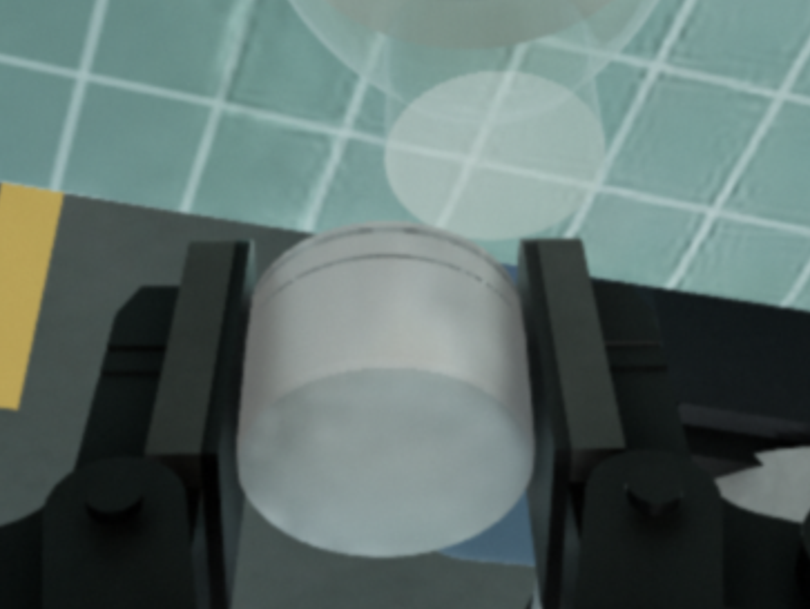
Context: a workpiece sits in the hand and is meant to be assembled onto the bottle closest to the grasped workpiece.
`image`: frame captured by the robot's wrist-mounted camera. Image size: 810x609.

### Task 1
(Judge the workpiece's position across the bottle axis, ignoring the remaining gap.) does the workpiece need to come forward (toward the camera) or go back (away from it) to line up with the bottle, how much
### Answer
forward, 9 mm

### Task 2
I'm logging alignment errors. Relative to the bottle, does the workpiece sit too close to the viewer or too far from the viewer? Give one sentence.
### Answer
It sits too far from the viewer.

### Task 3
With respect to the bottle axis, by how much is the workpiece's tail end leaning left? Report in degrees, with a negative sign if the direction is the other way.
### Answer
-0.1

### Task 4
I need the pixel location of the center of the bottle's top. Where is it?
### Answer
[495, 158]

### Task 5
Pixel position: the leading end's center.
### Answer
[386, 320]

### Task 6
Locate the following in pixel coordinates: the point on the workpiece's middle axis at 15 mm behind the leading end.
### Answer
[386, 424]

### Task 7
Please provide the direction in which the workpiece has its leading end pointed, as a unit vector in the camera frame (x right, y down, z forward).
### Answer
[-0.05, -0.60, 0.80]

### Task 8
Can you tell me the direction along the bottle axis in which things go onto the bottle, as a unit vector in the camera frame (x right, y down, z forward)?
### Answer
[-0.05, -0.60, 0.80]

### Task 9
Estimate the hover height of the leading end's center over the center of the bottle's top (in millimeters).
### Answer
17 mm

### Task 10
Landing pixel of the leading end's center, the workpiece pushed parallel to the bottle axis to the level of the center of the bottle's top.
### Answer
[386, 220]

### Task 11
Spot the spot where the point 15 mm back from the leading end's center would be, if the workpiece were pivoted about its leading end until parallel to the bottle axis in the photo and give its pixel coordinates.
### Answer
[385, 424]
